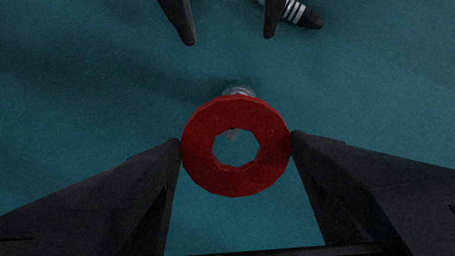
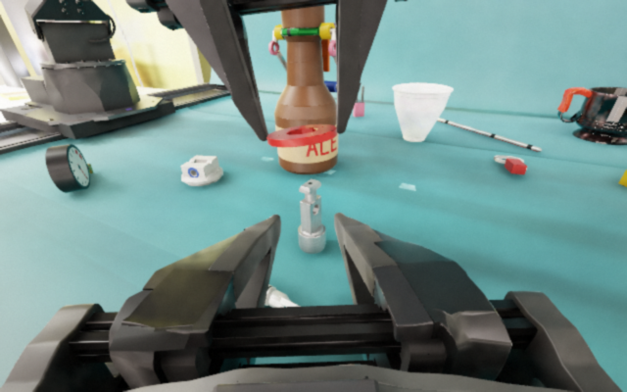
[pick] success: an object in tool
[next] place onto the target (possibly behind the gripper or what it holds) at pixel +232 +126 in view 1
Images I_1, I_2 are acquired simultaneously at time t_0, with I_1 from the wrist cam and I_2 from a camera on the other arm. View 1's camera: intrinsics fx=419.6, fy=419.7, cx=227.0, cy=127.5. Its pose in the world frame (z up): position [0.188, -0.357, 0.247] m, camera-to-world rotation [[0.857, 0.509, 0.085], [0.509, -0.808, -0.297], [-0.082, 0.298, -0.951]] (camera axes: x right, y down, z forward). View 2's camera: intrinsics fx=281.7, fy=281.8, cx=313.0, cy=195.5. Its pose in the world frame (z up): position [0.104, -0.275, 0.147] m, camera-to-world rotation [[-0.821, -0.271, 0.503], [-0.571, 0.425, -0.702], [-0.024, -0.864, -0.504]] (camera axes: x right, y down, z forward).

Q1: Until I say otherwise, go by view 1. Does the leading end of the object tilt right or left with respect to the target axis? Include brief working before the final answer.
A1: Leading end at (235, 145)
10 mm back along its center line: (236, 156)
If it were straight, that would be at (233, 154)
The difference has a component of 3.3 px right
At about 2.66 px/mm, that's 3.3 / 2.66 = 1.2 mm
Its tail end leans asin(1.2 / 10) = 7° that way, so its leading end points left
Answer: Left

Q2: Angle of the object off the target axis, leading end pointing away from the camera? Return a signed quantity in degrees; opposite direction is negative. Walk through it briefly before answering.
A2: Leading end at (235, 145)
10 mm back along its center line: (236, 156)
If it were straight, that would be at (233, 154)
The difference has a component of 2.3 px farther from the camera
At about 2.48 px/mm, that's 2.3 / 2.48 = 0.9 mm
Its tail end leans asin(0.9 / 10) = 5° that way, so its leading end points closer to the camera
Answer: -5

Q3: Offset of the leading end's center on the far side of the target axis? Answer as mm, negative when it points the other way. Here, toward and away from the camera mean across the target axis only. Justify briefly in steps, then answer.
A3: View 1: leading end at (235, 145), target at (232, 126)
View 2: leading end at (302, 138), target at (310, 183)
Let g be the gap along the axis, d the offset away from view 1's camera, and s the offset to the right in view 1
s ≈ 3.0 mm
In view 1 it looks 6.9 mm out along the axis: 0.3 g + 0.95 d - 0.02 s = 6.9
In view 2 it looks 28.1 mm out along the axis: 0.89 g + 0.44 d + 0.14 s = 28.1
Solving: g = 32.6 mm, d = -3.0 mm
Answer: -3.0
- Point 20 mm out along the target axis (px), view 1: (228, 140)
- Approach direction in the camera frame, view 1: [0.08, -0.30, 0.95]
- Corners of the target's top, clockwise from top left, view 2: (300, 185), (311, 178), (320, 180), (309, 188)
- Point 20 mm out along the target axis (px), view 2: (309, 156)
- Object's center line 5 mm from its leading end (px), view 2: (301, 130)
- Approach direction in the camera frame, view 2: [0.02, 0.86, 0.50]
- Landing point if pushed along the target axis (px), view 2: (304, 184)
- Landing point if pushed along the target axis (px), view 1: (239, 121)

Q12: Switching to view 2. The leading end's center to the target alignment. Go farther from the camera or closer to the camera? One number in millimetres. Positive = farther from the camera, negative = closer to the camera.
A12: +2.1

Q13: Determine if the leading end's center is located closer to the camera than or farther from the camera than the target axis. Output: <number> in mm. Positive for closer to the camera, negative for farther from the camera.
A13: +2.1

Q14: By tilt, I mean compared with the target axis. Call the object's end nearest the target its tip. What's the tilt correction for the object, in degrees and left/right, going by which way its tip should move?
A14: 5° left

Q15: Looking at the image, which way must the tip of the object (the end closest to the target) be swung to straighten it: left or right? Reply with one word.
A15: left
